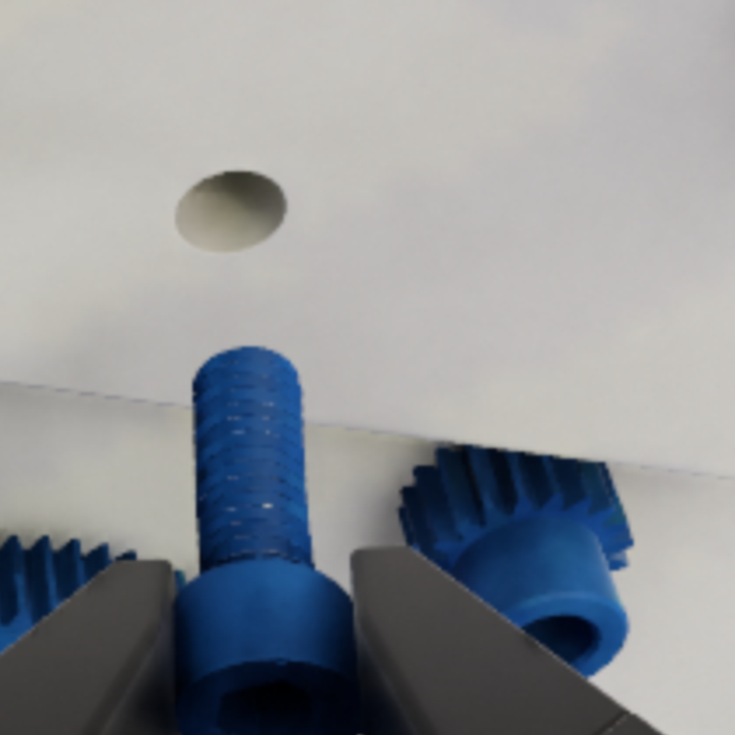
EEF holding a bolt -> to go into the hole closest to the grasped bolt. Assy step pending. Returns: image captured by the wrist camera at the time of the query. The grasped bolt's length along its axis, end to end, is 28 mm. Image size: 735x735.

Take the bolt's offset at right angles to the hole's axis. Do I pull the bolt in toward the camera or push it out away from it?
Push it out away from the camera, 4.1 mm.
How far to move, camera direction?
4.1 mm away from the camera.
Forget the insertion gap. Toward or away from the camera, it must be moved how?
Away from the camera
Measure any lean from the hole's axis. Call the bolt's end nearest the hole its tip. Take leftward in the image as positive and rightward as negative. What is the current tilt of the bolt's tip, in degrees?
-7°
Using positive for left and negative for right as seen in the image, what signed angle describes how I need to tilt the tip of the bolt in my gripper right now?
7°
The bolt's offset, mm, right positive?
-1.7 mm
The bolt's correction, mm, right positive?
1.7 mm
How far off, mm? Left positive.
1.7 mm
